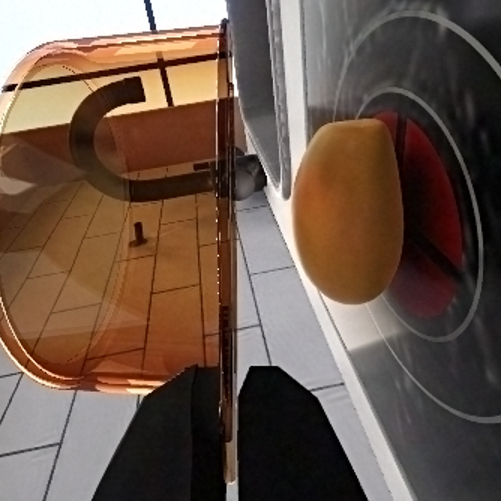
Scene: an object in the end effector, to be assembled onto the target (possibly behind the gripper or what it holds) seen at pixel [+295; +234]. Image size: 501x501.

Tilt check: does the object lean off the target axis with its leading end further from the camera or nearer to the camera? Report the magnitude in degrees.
nearer, 2 degrees
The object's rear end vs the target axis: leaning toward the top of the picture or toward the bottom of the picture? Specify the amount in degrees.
up, 9 degrees
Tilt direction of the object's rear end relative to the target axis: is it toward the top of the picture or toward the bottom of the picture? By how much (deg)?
up, 9 degrees
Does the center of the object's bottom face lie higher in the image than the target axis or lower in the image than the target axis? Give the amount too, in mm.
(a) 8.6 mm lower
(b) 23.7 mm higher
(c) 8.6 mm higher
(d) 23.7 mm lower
c
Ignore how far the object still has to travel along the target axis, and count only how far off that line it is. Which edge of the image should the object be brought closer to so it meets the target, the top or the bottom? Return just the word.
bottom
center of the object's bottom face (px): [234, 210]
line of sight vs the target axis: 80 degrees
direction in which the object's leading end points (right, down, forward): [1.00, -0.02, 0.01]
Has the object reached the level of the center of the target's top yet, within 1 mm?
no
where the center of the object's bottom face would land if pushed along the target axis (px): [287, 200]
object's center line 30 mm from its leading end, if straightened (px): [113, 232]
